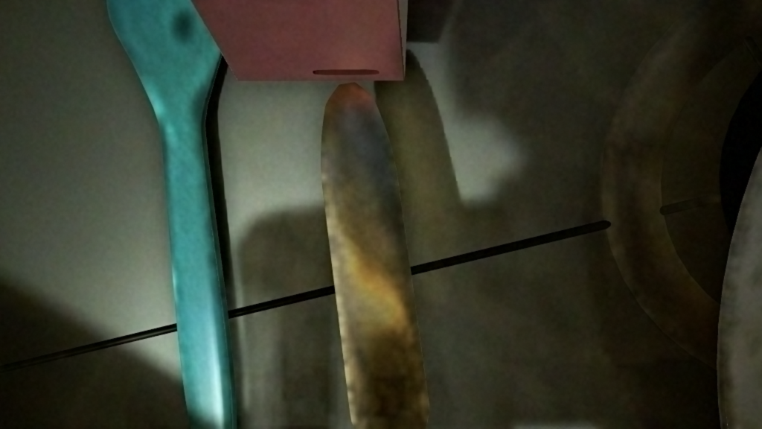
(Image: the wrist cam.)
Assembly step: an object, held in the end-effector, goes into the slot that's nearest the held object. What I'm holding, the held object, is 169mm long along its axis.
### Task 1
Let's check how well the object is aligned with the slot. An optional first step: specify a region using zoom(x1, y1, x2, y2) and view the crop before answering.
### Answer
zoom(220, 40, 480, 300)
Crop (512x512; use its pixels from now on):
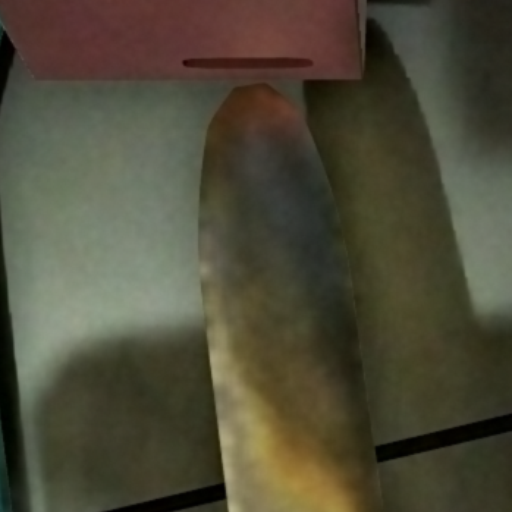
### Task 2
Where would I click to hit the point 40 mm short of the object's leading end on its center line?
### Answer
(288, 411)
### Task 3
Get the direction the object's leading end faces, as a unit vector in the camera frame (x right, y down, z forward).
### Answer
[-0.12, -0.99, 0.12]
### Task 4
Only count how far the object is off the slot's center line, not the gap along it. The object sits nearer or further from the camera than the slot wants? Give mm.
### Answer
Further, 3.1 mm.
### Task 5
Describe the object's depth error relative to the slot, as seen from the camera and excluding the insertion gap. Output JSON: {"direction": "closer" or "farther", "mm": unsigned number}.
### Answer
{"direction": "farther", "mm": 3.1}
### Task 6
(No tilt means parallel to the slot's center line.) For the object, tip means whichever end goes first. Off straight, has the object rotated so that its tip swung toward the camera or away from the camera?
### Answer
Toward the camera
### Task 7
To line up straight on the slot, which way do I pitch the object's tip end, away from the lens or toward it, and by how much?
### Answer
Away from the lens, 11°
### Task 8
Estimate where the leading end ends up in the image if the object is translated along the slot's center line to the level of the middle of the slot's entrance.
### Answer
(251, 77)
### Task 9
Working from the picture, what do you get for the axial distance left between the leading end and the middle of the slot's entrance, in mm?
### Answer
1.1 mm
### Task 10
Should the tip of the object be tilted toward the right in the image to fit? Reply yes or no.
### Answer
yes
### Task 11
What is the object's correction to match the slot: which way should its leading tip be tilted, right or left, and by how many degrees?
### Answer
Right, 11 degrees
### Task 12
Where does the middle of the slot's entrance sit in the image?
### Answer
(247, 63)
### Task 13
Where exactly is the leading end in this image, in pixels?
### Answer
(250, 85)
